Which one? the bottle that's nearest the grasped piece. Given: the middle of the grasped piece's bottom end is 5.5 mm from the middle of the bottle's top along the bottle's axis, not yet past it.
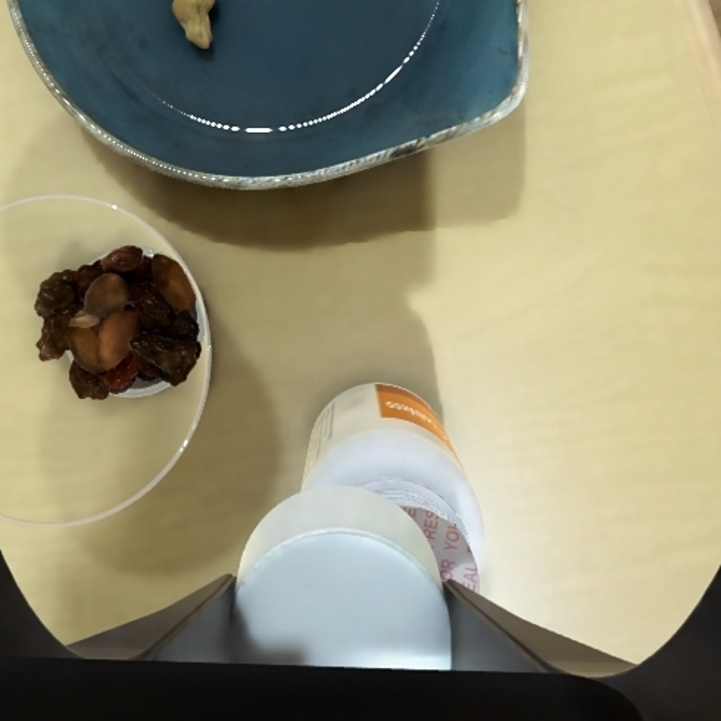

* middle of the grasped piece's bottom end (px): (338,586)
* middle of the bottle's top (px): (395,586)
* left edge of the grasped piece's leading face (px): (238,590)
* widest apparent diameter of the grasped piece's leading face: 206 px
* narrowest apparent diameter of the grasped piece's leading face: 200 px
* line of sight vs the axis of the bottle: 28°
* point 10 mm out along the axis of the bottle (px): (399,613)
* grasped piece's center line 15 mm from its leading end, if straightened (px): (337,630)
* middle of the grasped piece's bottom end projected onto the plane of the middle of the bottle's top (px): (338,572)
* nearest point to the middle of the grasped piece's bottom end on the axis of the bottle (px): (397,600)

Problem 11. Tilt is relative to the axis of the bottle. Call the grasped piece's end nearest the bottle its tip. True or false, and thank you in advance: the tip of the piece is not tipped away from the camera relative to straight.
True

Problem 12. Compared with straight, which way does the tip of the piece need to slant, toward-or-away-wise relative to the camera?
Away from the camera

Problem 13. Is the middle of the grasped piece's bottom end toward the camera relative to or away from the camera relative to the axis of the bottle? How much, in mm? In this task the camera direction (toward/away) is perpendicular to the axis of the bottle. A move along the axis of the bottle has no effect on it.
toward, 3.1 mm

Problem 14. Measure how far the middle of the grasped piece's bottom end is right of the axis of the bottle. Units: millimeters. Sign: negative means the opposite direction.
-12.7

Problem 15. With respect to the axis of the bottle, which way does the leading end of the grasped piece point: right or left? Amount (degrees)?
left, 1°

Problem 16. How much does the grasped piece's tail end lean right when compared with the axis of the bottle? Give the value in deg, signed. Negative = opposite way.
+1
